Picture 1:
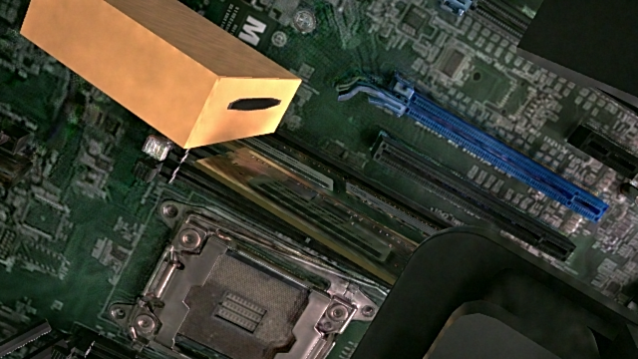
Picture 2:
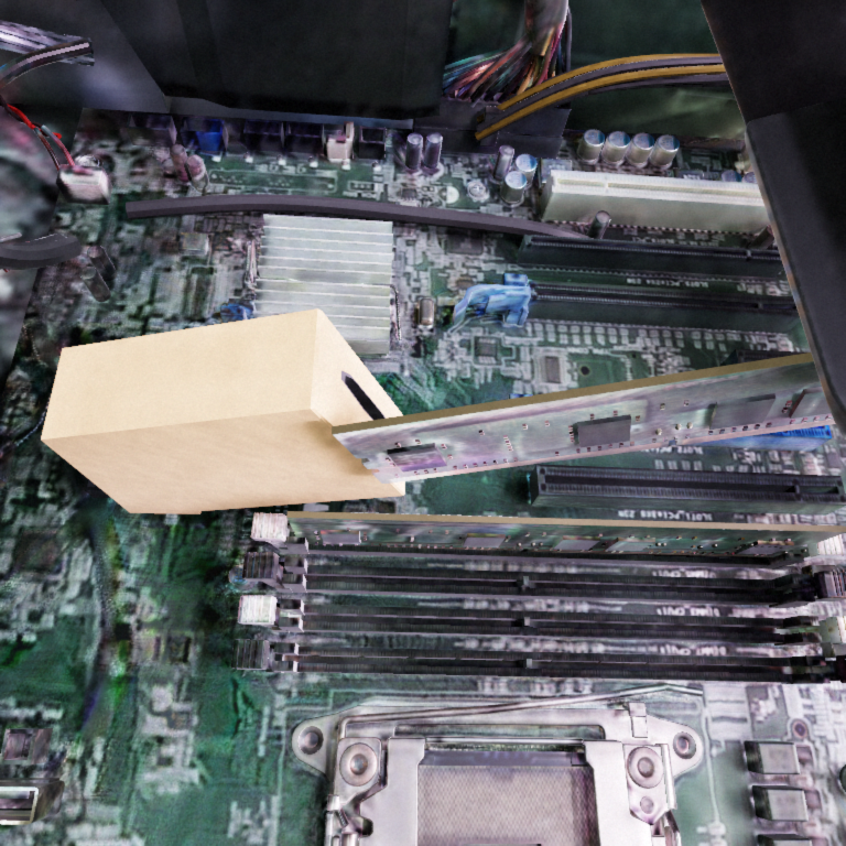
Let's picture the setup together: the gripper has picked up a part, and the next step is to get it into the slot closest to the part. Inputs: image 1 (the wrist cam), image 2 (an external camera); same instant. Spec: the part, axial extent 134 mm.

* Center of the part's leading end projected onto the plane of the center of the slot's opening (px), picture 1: (216, 151)
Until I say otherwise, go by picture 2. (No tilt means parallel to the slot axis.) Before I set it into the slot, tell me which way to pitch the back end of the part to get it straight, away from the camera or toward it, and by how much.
Toward the camera by 3°
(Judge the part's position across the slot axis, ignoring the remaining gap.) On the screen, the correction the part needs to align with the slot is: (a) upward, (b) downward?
(a) upward
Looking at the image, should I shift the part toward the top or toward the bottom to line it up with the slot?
Shift it toward the top of the image.
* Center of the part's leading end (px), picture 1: (221, 155)
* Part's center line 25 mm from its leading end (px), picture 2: (482, 440)
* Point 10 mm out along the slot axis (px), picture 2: (414, 404)
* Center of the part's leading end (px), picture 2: (359, 458)
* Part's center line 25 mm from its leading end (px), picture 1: (295, 198)
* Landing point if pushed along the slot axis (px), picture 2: (350, 459)
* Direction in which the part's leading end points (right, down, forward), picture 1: [-0.85, -0.49, 0.18]
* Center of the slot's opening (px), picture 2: (371, 409)
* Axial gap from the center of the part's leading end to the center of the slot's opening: 2 mm
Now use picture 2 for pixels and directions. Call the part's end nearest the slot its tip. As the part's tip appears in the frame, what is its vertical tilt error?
Tip tilted down
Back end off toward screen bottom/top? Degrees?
Toward screen top, 3°
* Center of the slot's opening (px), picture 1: (257, 103)
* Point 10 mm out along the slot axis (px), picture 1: (284, 121)
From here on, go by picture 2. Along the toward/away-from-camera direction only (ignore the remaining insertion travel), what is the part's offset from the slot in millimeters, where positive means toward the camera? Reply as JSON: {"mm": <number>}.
{"mm": 16}
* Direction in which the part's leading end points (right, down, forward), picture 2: [-0.97, 0.15, 0.20]
